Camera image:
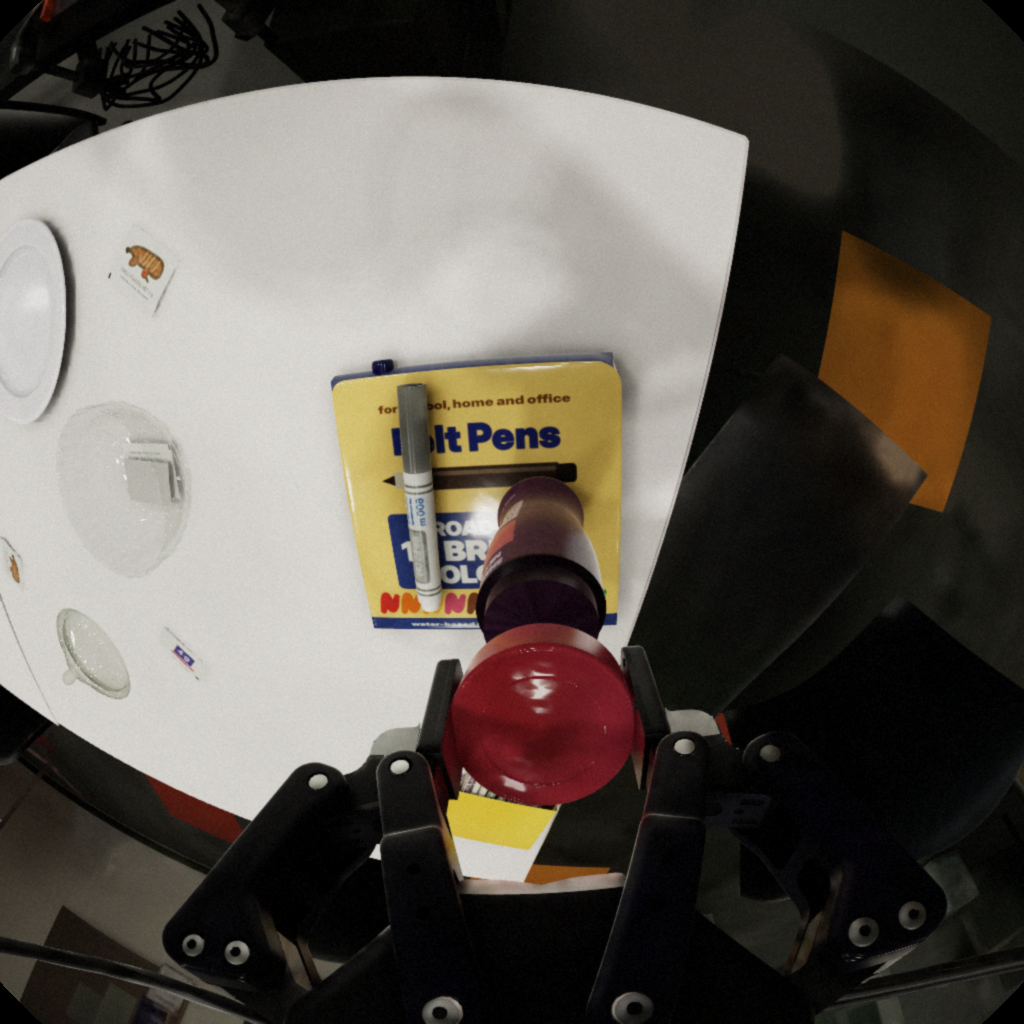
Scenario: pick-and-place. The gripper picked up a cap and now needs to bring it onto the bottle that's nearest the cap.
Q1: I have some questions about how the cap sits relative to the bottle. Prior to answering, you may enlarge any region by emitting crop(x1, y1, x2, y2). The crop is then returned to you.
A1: crop(360, 550, 710, 900)
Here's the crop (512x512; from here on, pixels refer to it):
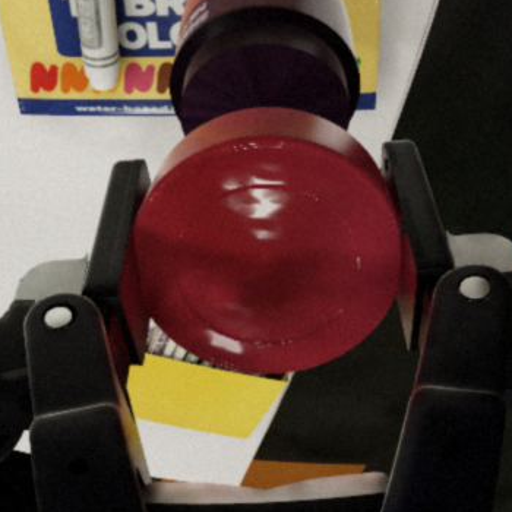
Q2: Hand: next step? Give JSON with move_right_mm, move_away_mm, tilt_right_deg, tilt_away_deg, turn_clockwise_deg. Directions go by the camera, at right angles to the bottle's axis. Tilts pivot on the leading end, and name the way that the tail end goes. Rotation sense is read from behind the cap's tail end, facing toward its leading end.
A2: {"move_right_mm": -0.8, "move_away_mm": -0.3, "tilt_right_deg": 1, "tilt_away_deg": 21, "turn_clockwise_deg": 0}
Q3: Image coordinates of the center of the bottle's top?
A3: (265, 117)
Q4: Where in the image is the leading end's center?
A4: (268, 222)
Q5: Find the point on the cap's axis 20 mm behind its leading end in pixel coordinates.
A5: (266, 267)
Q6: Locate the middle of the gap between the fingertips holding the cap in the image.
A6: (265, 179)
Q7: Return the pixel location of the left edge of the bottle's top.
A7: (178, 117)
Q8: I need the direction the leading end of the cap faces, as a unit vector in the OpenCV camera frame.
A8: [0.08, -0.02, 1.00]
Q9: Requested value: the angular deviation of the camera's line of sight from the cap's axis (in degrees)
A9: 23.8°
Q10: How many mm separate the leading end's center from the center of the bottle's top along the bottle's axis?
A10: 36.6 mm
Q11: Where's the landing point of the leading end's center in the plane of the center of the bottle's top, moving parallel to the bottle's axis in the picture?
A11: (268, 118)
